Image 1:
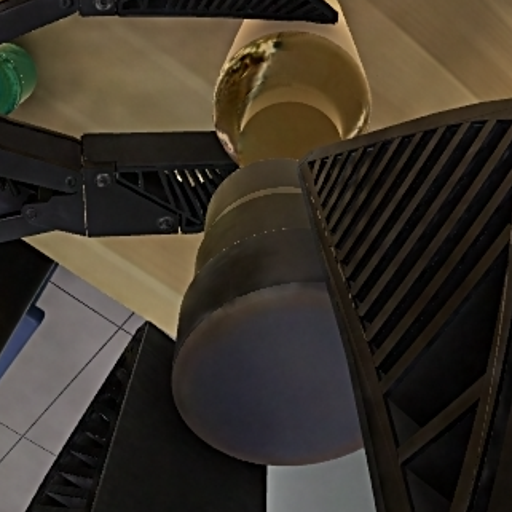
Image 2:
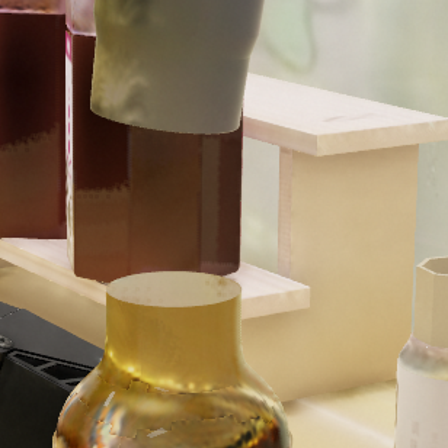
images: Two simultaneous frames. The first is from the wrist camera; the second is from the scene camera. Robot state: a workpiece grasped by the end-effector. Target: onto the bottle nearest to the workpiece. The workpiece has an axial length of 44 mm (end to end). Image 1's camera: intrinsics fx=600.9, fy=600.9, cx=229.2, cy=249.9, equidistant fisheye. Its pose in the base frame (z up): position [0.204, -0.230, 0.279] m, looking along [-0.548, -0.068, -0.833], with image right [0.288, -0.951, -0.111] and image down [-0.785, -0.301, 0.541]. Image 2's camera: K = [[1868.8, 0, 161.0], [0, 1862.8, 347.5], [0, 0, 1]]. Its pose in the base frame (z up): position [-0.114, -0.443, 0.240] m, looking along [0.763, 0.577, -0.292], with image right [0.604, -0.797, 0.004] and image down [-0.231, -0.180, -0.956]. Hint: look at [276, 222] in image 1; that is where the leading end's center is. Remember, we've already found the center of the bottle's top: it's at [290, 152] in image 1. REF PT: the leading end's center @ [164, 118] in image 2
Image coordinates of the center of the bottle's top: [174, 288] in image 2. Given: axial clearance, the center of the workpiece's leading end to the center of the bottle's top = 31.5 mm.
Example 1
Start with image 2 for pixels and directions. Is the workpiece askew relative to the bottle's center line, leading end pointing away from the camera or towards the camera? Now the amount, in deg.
0.0°
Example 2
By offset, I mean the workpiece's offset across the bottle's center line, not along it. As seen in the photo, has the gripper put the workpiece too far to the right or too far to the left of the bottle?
It has put it too far to the left.
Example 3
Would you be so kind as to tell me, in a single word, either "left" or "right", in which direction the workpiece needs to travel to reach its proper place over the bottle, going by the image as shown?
right
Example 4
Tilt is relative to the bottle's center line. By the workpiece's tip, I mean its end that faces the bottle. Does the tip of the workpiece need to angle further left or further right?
Further right
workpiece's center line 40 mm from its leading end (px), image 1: [298, 364]
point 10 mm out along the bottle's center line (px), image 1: [289, 170]
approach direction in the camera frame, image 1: [0.11, -0.54, 0.83]
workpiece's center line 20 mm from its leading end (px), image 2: [179, 5]
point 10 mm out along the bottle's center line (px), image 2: [174, 235]
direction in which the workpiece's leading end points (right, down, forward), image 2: [-0.13, 0.95, 0.29]
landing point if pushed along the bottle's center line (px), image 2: [163, 288]
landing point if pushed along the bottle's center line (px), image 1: [282, 154]
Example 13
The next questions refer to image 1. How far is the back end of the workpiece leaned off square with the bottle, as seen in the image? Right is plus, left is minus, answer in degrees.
6.7°
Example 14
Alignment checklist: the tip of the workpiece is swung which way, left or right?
left
